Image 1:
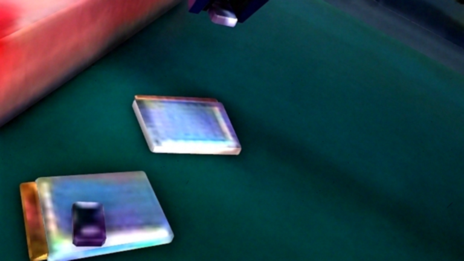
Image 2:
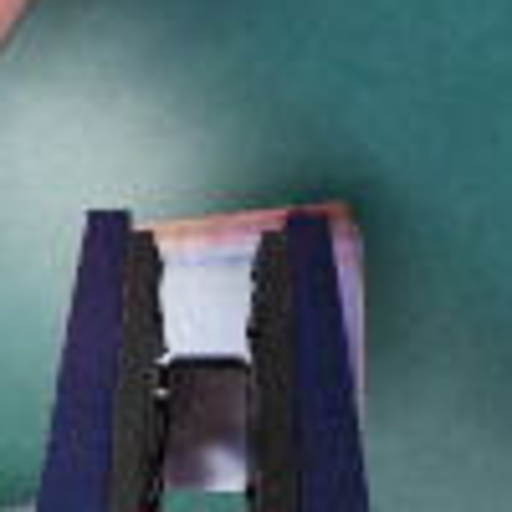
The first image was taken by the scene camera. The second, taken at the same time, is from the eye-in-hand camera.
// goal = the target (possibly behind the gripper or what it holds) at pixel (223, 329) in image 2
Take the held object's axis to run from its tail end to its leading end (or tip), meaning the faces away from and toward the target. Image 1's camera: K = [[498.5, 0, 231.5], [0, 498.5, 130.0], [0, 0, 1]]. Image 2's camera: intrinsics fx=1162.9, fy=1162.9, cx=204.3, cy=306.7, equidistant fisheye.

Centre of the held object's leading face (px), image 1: (219, 14)
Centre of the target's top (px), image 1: (188, 119)
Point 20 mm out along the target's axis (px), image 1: (205, 78)
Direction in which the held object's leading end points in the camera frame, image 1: [-0.36, 0.72, 0.59]
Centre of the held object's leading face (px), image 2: (206, 418)
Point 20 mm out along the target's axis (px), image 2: (224, 379)
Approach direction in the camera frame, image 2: [0.01, -0.28, 0.96]
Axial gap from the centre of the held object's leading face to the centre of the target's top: 43.7 mm
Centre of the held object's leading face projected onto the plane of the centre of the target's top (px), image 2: (209, 297)
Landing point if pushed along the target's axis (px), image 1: (181, 110)

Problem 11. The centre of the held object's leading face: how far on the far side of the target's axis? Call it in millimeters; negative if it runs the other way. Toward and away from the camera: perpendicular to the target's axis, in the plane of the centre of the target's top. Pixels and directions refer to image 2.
-4.6

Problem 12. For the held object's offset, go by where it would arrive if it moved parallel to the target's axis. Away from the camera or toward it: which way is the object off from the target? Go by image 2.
toward
